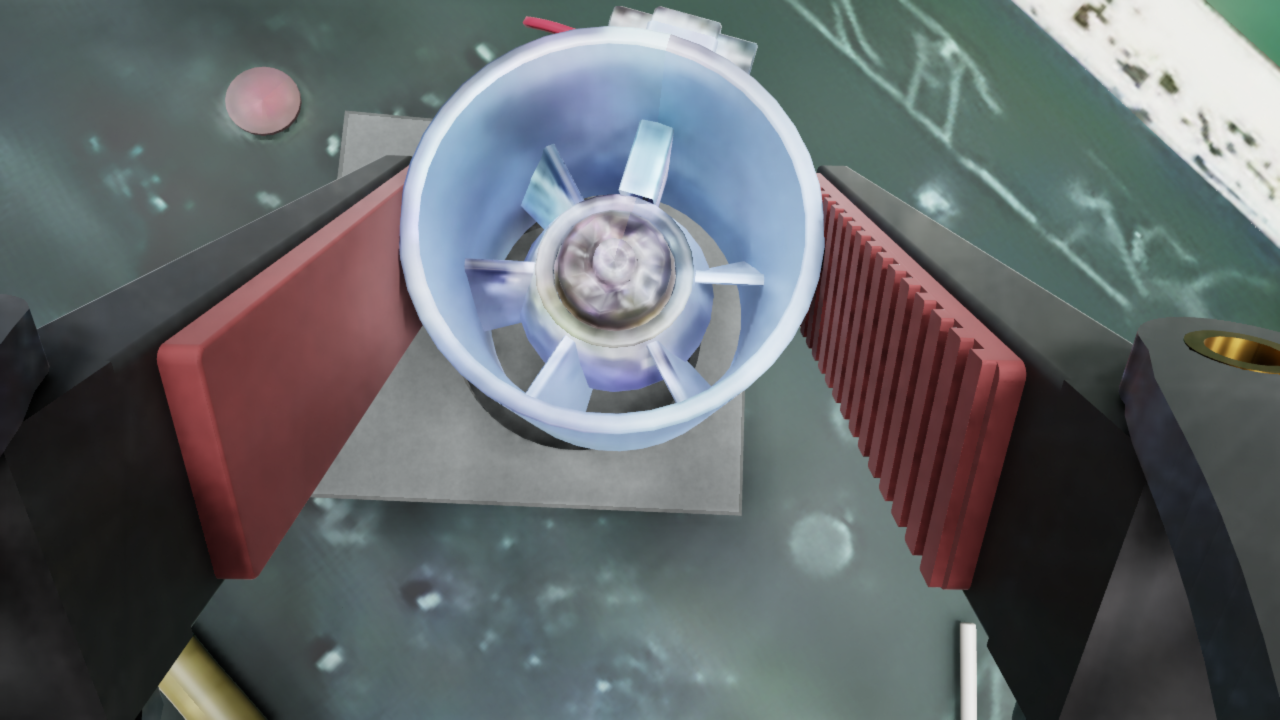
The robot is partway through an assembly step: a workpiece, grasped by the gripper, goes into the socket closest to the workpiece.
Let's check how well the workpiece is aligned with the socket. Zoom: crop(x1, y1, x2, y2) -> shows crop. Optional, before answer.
crop(300, 0, 890, 590)
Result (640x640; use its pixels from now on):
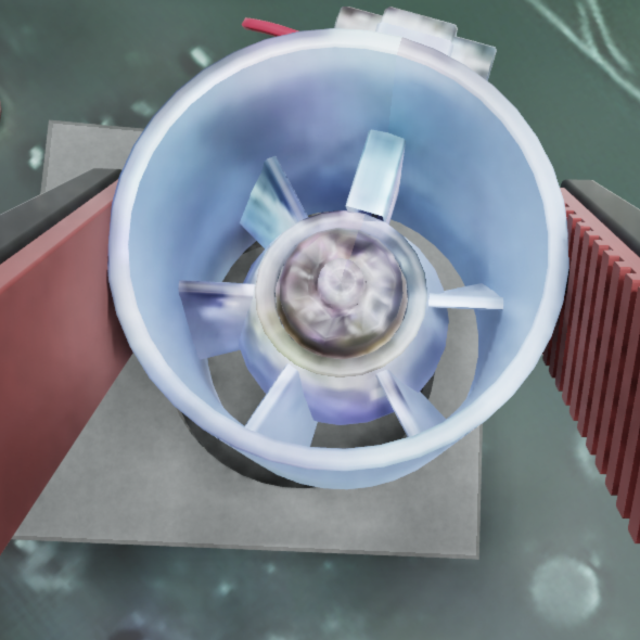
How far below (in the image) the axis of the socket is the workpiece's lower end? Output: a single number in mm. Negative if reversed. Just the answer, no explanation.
3
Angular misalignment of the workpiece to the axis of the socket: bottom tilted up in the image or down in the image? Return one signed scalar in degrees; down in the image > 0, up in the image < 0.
1
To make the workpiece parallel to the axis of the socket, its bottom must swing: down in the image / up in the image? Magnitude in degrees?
Up, 1°
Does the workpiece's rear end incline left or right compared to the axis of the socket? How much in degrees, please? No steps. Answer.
Left, 5°
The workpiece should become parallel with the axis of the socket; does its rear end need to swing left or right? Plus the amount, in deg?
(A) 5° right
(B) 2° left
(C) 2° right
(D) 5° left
A
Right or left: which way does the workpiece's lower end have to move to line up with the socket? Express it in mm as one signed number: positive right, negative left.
-7
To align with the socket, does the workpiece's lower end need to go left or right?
Left
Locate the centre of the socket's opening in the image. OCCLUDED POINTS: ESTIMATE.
(302, 352)
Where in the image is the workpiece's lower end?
(343, 340)
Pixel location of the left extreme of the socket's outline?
(164, 349)
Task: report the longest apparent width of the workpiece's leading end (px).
297 px
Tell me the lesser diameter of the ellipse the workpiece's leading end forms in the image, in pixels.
287 px
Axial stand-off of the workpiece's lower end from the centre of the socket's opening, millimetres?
Hard to tell when looking along the axis: about 25 to 44 mm. A look from the side would settle it.
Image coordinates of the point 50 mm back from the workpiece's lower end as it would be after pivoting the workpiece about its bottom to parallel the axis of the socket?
(374, 259)
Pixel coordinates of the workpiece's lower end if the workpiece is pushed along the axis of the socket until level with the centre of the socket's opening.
(332, 367)
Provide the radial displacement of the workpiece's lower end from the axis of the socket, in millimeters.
7 mm
